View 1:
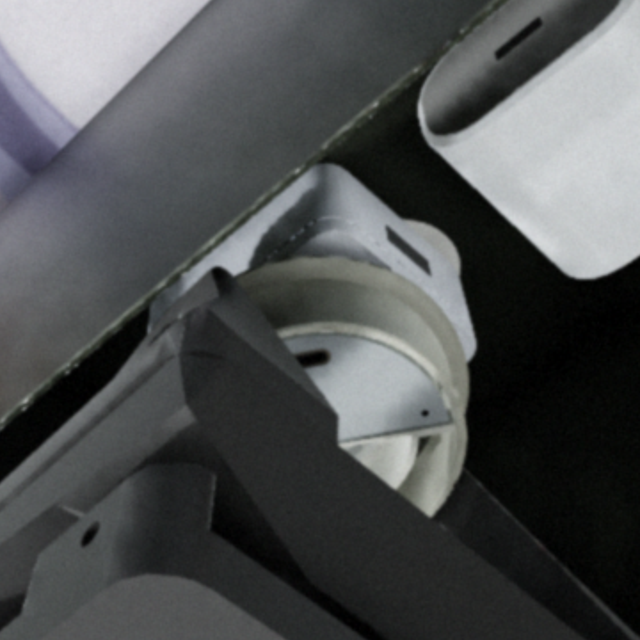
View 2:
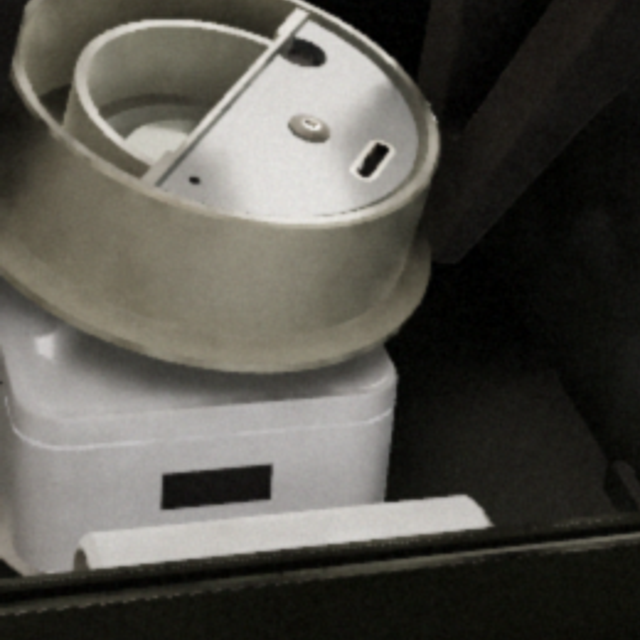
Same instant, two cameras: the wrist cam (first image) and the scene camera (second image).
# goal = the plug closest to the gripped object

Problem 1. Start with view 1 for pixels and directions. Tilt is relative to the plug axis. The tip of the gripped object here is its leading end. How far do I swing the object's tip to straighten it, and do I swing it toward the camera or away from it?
12°, toward the camera
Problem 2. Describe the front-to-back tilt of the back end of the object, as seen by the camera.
Leaning toward the camera
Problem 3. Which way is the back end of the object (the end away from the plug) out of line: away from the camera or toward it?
Toward it
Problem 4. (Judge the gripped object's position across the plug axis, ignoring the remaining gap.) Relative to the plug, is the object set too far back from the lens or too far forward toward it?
Too far forward toward the lens, 2.8 mm.
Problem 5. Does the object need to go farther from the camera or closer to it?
Farther from the camera, by 2.8 mm.
